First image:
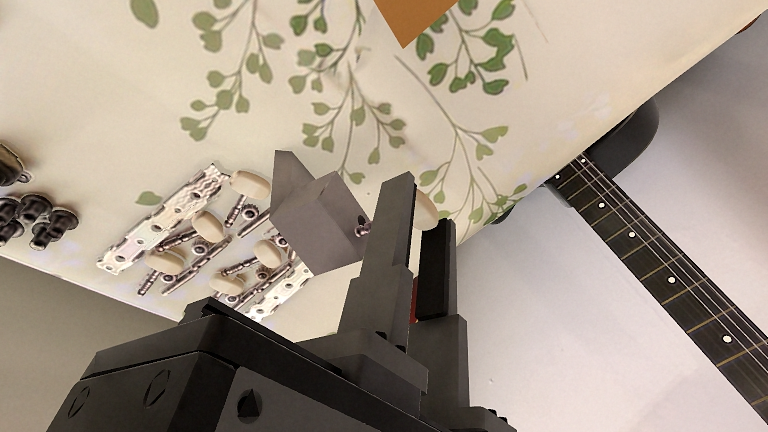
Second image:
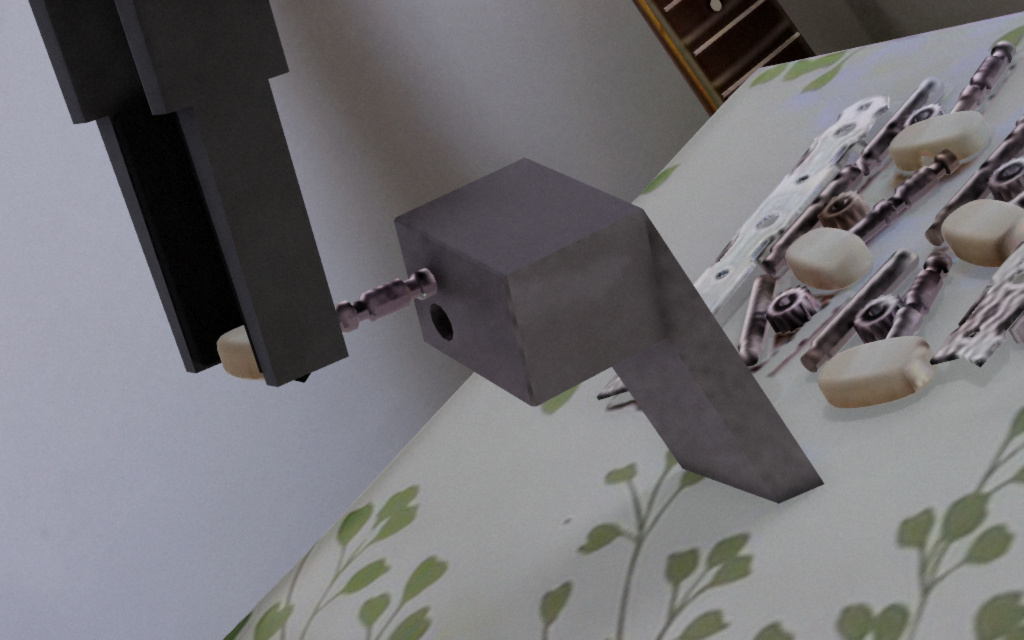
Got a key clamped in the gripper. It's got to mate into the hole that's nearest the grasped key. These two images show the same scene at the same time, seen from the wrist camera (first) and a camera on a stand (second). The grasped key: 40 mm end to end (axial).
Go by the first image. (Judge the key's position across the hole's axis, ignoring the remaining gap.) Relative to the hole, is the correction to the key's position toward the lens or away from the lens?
Away from the lens
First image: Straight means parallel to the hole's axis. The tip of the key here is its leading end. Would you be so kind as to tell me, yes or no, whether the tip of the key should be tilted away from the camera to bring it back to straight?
No
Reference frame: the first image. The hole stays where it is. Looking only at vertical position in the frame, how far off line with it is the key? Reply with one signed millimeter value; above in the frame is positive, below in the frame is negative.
-4 mm
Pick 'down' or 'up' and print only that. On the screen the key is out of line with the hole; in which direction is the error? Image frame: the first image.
down
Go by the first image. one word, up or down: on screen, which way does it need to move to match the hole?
up
